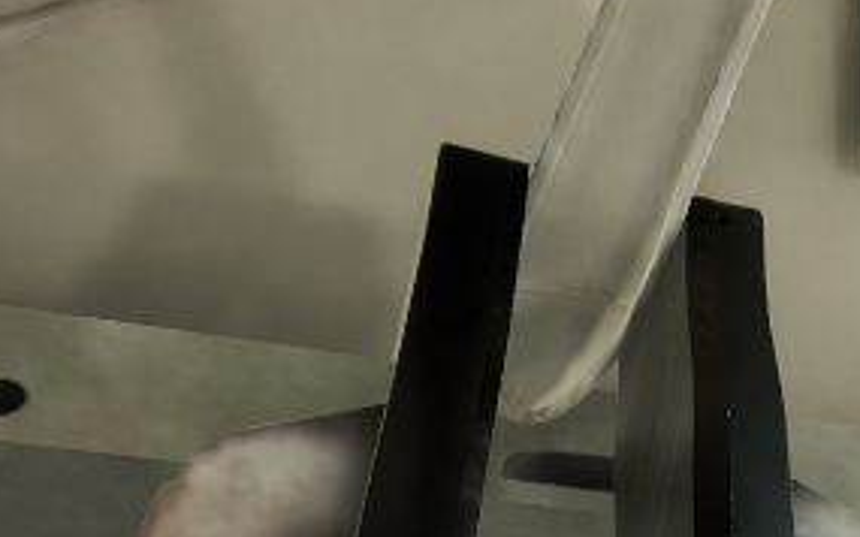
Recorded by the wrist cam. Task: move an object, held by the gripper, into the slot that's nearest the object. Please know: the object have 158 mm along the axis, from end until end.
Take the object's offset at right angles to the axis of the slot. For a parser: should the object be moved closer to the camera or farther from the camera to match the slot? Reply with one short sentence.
It should be moved closer to the camera.

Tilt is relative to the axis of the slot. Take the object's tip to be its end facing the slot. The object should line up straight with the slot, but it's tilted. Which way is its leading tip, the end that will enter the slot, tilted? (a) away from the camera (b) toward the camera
a

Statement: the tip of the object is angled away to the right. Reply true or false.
false

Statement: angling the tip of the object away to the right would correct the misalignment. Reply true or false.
true

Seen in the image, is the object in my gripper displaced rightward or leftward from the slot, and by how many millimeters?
Leftward, 7.8 mm

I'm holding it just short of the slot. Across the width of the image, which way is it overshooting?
To the left.
